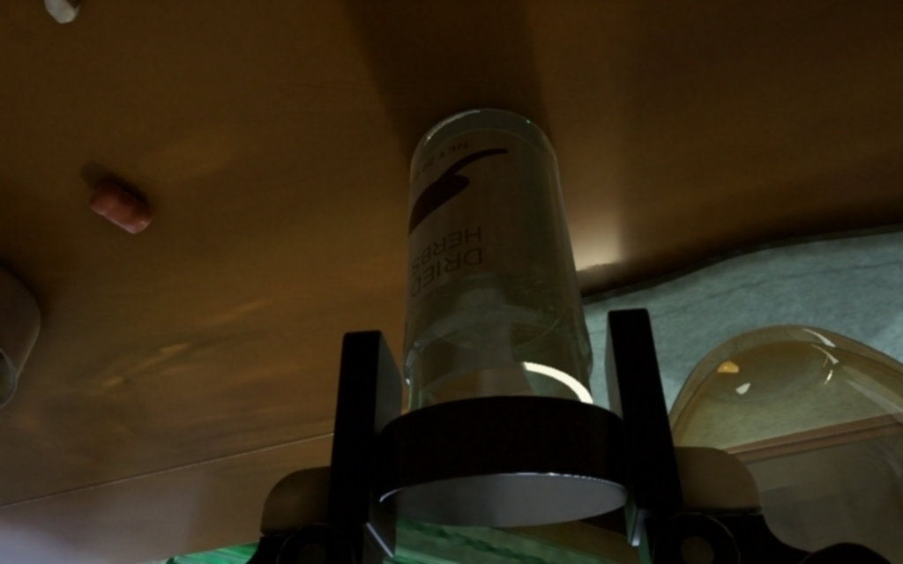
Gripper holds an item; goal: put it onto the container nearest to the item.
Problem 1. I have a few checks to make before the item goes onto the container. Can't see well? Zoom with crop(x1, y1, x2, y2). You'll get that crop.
crop(250, 74, 740, 564)
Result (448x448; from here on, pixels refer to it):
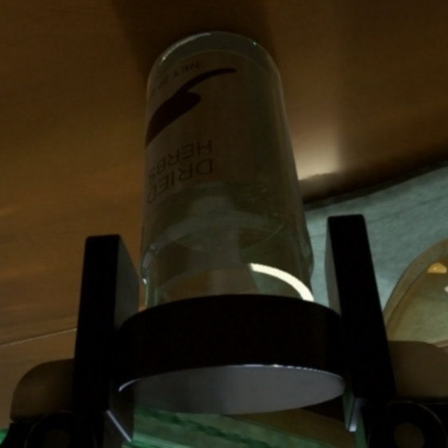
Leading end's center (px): [230, 331]
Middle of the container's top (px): [229, 315]
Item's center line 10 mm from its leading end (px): [232, 382]
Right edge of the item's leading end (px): [342, 326]
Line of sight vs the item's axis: 73 degrees
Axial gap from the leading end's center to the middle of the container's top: 13 mm
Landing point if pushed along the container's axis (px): [226, 277]

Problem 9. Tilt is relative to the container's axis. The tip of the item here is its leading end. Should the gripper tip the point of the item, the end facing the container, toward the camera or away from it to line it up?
Away from it

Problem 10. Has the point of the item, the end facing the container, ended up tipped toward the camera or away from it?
Toward the camera

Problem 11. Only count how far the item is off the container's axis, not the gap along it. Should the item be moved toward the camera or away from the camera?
away from the camera

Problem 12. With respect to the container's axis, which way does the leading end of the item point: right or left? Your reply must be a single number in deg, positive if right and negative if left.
+1

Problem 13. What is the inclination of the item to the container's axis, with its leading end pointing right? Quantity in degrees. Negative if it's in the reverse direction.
+1
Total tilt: 16 degrees
